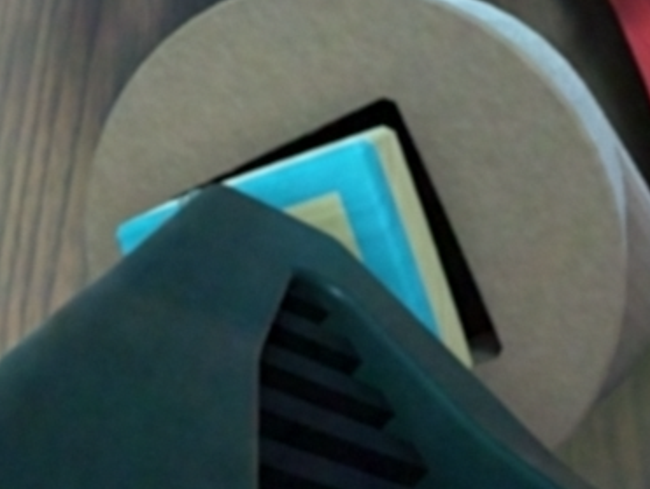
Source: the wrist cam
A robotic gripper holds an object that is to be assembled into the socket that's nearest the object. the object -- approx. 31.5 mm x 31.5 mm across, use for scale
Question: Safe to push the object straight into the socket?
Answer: Not yet. Turn the object 5° counterclockwise, as seen from its rear end. Then slide it straight in.
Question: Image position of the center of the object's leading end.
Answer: (319, 281)
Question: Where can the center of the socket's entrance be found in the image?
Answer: (328, 274)
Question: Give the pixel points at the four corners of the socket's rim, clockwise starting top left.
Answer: (163, 202), (391, 92), (506, 355), (272, 429)
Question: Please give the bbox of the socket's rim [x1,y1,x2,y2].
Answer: [163, 92, 506, 429]
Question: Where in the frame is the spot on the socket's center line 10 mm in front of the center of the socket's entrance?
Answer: (302, 298)
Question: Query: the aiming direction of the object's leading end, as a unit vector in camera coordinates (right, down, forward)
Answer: [0.40, -0.31, 0.86]
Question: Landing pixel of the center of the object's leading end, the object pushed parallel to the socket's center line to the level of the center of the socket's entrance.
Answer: (328, 274)
